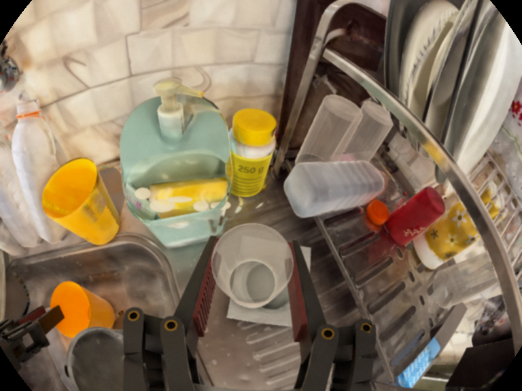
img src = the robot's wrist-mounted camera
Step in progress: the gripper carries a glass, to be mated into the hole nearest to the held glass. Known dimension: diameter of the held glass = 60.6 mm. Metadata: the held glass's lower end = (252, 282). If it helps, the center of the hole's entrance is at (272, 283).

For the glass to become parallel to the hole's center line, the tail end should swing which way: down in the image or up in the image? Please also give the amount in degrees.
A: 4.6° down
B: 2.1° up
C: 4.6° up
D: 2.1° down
C
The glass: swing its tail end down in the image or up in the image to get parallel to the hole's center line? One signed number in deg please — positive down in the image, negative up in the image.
-4.6
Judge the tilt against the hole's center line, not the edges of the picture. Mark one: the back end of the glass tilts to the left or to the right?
left
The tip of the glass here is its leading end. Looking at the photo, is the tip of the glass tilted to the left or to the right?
To the right.
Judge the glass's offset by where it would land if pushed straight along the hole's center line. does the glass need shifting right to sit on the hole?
yes
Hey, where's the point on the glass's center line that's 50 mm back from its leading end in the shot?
(252, 277)
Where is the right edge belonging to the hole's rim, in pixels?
(297, 283)
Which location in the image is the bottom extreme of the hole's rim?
(273, 309)
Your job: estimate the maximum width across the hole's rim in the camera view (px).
52 px
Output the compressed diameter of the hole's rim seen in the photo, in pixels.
50 px
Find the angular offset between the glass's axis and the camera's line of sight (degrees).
5.8°
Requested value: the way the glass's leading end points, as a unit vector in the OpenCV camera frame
[-0.04, 0.50, 0.87]
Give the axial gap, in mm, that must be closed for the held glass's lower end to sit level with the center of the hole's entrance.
Hard to tell from this far: roughly 0 to 13 mm. A closer look would help.
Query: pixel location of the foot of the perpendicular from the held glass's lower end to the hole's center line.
(274, 282)
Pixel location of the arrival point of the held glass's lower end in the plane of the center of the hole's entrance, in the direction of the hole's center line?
(251, 284)
